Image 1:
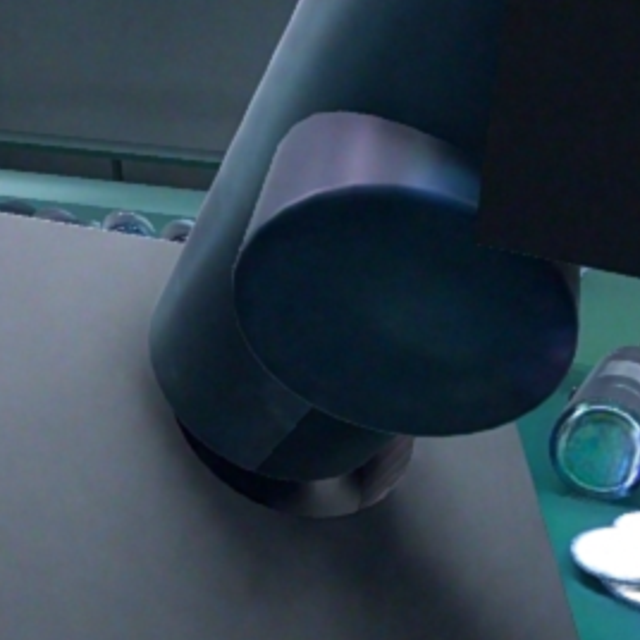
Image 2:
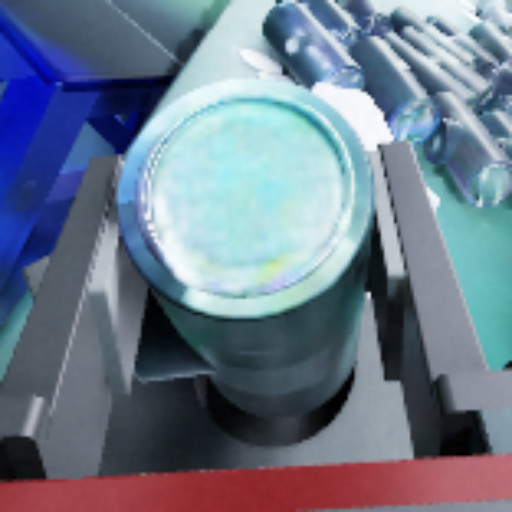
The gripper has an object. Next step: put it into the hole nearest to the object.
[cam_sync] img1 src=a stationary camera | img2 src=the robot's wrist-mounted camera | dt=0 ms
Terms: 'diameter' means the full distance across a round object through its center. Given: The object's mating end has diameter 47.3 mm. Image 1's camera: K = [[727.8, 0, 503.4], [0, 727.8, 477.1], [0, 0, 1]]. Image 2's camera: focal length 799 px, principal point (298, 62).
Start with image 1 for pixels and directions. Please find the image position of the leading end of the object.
(280, 370)

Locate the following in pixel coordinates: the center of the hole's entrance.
(303, 401)

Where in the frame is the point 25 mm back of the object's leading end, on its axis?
(338, 295)

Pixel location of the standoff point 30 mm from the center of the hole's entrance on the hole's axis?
(367, 313)

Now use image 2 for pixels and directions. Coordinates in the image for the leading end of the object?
(279, 332)

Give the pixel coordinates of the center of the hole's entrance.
(274, 358)

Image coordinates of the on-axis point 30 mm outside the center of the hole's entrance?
(265, 327)

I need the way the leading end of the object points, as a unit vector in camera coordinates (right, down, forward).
[0.04, 0.53, 0.85]

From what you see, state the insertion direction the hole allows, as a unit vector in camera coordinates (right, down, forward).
[0.06, 0.58, 0.82]

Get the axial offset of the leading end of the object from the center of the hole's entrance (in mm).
3.1

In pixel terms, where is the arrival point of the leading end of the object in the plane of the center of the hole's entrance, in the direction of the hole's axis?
(280, 336)

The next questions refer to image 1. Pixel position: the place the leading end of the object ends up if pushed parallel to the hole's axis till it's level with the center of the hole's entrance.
(275, 378)

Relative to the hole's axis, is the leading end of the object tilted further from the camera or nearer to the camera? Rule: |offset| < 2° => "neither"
neither

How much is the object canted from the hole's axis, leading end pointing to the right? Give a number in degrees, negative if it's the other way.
-3.1

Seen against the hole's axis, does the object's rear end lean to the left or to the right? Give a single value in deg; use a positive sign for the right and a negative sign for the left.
+3.1

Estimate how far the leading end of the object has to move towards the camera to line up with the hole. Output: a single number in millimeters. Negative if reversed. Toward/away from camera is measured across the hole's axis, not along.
+0.8

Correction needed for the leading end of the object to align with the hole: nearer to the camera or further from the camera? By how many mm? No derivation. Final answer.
0.8 mm nearer

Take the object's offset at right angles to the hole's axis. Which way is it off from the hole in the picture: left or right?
Left

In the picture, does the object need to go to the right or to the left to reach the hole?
It needs to go to the right.

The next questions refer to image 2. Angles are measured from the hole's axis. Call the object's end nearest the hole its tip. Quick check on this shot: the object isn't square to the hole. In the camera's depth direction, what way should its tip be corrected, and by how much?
Toward the camera, 3.5°
